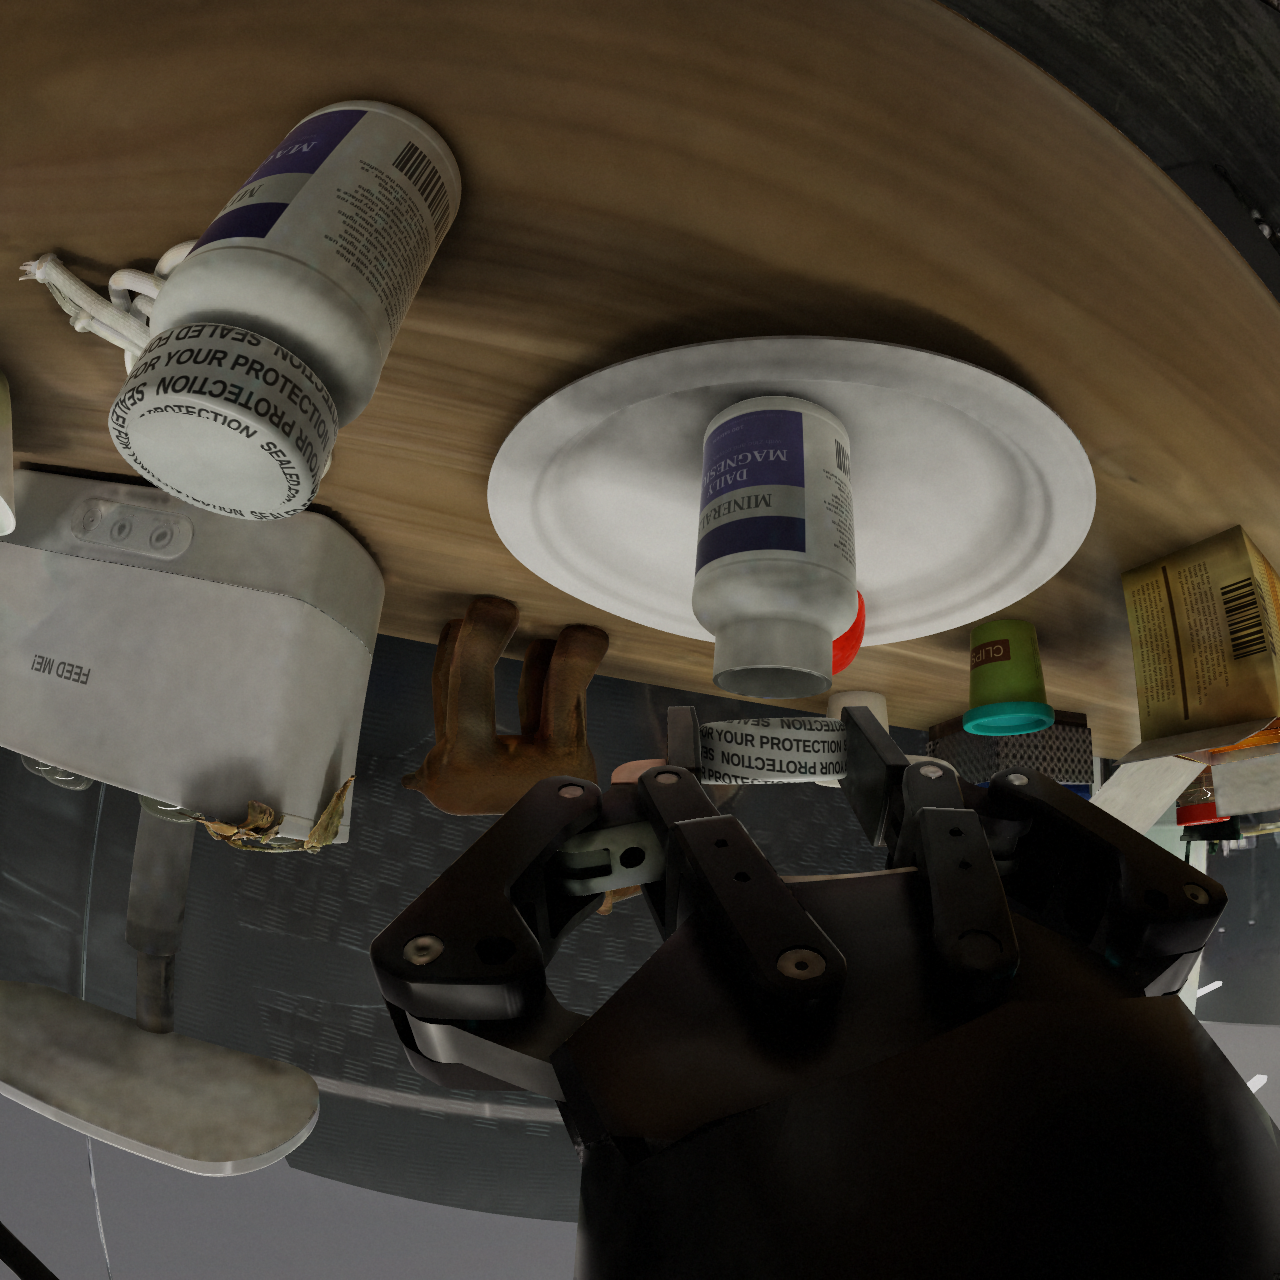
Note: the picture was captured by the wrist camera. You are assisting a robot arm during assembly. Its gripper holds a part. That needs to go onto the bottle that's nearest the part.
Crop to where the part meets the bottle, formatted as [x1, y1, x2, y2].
[690, 620, 890, 820]
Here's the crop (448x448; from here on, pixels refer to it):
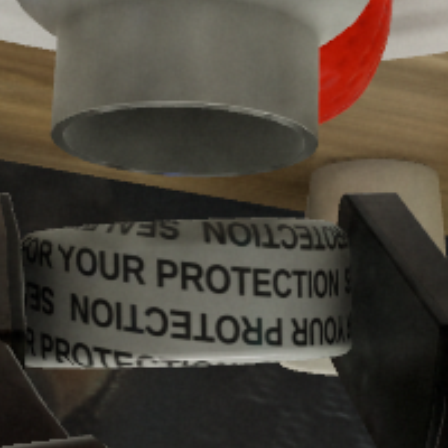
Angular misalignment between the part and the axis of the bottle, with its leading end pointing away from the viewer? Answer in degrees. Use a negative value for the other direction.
-9
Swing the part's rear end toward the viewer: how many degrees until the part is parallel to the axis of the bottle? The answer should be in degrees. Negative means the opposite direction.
9
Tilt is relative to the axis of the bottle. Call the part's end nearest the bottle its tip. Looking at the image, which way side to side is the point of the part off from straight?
Left
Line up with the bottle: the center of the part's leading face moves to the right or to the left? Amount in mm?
0 mm
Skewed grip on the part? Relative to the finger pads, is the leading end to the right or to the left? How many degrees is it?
1 degree left
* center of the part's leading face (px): [179, 230]
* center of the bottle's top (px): [184, 143]
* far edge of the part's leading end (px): [176, 240]
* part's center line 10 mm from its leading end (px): [181, 316]
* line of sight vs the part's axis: 86 degrees
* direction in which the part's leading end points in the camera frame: [-0.01, -0.98, 0.20]
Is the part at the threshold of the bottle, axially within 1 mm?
no
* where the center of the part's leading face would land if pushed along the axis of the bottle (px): [183, 143]
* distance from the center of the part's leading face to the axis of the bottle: 0 mm
